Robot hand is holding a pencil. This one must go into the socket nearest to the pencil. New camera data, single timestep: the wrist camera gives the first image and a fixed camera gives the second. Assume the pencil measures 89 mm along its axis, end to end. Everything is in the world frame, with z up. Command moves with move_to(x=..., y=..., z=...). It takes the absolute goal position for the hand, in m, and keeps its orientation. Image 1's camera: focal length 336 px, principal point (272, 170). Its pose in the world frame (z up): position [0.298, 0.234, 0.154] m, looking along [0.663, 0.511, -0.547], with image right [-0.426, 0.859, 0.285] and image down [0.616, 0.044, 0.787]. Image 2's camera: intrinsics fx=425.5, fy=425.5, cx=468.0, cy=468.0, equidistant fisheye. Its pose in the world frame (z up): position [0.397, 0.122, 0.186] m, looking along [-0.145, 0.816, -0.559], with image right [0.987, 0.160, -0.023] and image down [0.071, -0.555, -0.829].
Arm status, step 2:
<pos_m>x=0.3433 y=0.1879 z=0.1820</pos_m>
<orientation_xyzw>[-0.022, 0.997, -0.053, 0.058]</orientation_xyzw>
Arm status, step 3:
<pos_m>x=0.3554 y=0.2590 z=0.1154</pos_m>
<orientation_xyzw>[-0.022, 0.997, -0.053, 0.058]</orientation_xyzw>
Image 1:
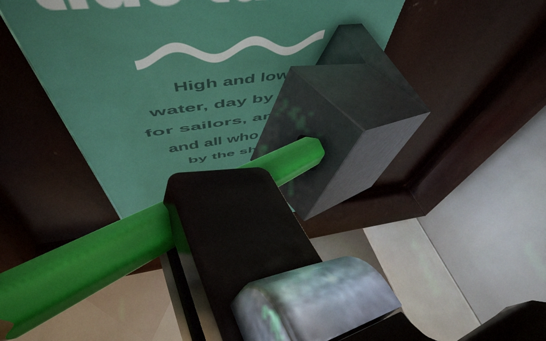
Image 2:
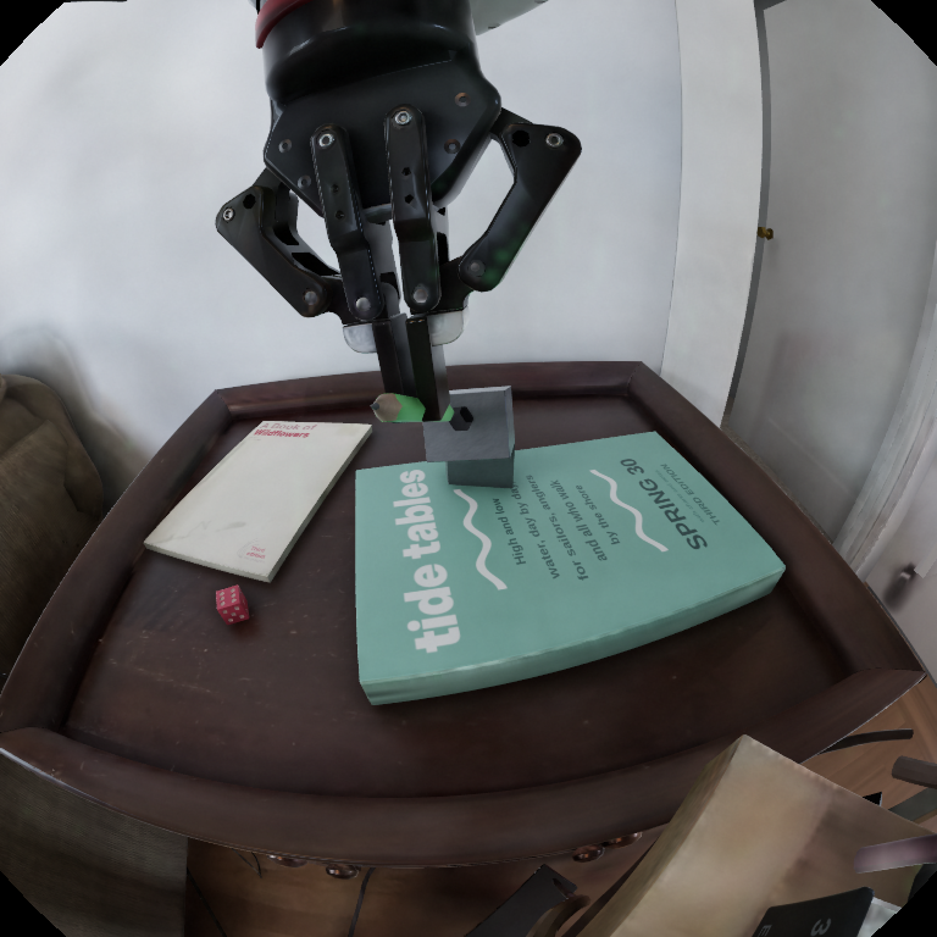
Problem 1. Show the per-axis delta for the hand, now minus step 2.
x=0.0121 y=0.0711 z=-0.0666
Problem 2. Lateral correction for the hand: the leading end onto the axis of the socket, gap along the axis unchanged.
move_to(x=0.3619, y=0.2579, z=0.1124)
